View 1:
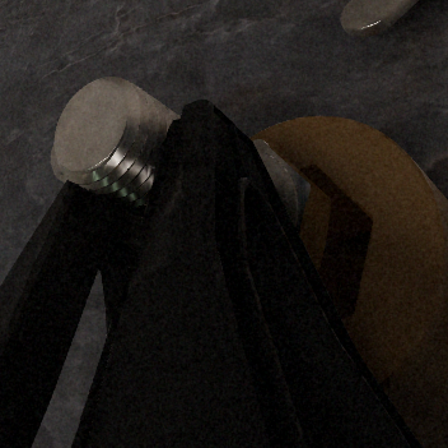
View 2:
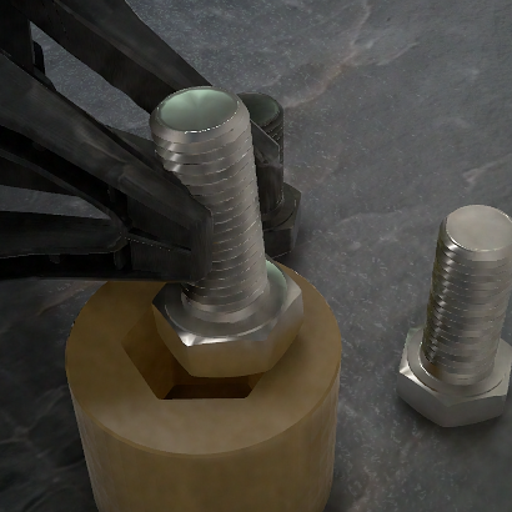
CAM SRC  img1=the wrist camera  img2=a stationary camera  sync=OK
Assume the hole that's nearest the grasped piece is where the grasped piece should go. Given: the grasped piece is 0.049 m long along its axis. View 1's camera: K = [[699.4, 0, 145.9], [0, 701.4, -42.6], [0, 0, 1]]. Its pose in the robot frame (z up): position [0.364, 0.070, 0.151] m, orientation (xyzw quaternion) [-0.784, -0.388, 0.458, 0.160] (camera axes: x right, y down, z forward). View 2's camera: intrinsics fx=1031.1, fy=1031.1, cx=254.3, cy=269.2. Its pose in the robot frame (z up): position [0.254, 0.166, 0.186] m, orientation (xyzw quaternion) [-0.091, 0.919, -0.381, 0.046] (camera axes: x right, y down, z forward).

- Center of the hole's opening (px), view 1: (292, 247)
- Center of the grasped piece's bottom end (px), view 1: (266, 230)
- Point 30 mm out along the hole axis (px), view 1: (197, 171)
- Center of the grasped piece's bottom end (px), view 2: (231, 331)
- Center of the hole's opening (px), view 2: (203, 341)
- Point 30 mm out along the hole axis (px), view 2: (194, 223)
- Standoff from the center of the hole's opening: 1.3 mm
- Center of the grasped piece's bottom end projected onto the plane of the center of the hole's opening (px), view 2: (231, 336)
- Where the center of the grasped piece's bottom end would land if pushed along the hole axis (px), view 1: (270, 233)

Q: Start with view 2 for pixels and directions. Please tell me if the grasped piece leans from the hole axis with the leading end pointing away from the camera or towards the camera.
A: Towards

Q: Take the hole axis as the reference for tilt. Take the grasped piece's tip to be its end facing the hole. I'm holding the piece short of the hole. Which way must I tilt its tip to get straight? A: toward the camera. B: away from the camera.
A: B

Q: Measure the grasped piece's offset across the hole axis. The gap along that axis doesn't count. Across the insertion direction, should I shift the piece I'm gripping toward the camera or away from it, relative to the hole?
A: I should shift it toward the camera.

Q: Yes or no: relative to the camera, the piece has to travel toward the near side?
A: Yes

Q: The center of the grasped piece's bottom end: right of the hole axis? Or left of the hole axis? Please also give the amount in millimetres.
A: Right, 5.4 mm

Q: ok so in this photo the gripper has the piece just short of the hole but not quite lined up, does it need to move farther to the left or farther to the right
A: farther to the left

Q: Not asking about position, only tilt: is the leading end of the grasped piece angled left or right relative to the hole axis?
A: Right

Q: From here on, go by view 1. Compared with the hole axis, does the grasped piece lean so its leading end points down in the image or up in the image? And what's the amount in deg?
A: Up, 4°
